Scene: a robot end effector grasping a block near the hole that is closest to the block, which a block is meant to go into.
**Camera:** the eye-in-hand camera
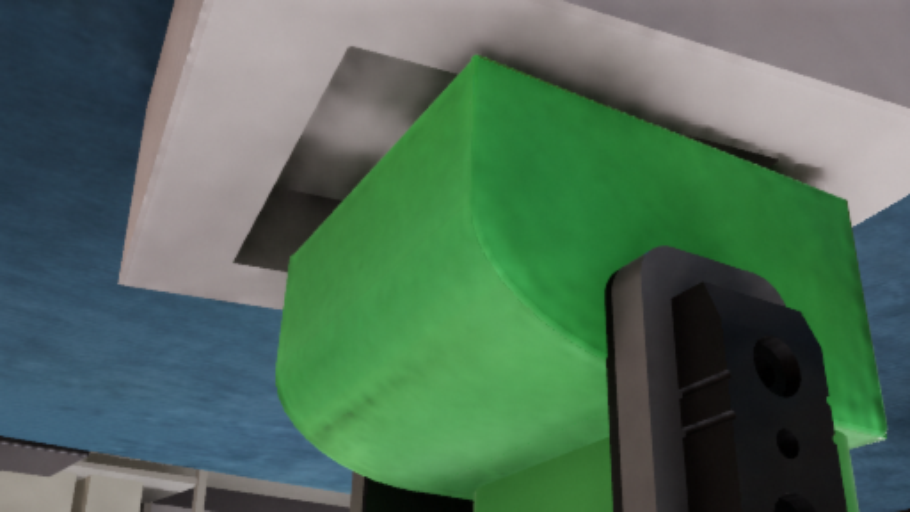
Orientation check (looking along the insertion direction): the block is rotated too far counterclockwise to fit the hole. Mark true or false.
False
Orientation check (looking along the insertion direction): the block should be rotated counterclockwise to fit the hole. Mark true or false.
True
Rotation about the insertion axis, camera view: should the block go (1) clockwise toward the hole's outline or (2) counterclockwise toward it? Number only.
2
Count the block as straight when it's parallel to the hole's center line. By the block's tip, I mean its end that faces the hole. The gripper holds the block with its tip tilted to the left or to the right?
The tip is tilted to the right.
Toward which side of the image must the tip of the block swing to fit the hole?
Left
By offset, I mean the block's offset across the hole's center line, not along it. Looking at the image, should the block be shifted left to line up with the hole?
Yes
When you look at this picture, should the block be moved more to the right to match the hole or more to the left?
left
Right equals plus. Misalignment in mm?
10.6 mm
